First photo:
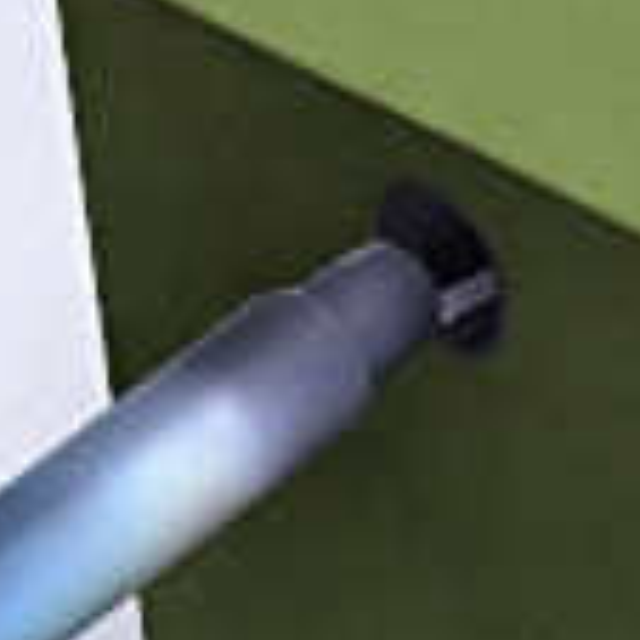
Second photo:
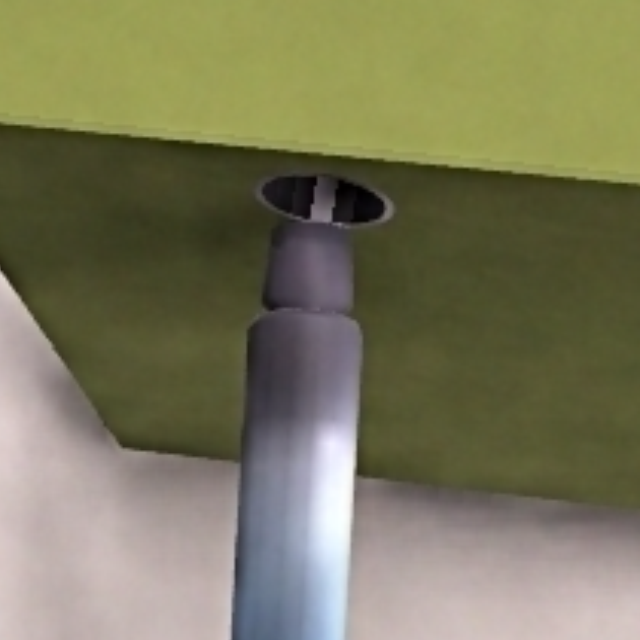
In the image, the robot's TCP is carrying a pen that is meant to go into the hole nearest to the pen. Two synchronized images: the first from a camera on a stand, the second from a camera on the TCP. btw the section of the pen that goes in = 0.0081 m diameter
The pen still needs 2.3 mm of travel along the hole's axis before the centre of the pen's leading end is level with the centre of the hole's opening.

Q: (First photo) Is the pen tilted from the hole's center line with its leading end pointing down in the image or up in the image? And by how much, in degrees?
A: up, 7°

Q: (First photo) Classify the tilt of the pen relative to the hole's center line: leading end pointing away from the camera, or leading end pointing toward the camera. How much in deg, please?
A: away, 2°
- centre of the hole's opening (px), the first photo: [442, 270]
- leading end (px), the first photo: [401, 289]
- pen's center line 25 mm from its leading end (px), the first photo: [58, 547]
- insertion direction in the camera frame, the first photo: [0.74, -0.41, 0.53]
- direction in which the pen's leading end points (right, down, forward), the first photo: [0.66, -0.51, 0.55]
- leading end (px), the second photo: [311, 232]
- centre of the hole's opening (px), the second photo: [323, 200]
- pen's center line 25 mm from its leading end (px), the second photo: [290, 591]
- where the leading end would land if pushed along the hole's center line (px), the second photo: [316, 200]
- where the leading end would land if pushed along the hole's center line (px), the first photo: [435, 270]
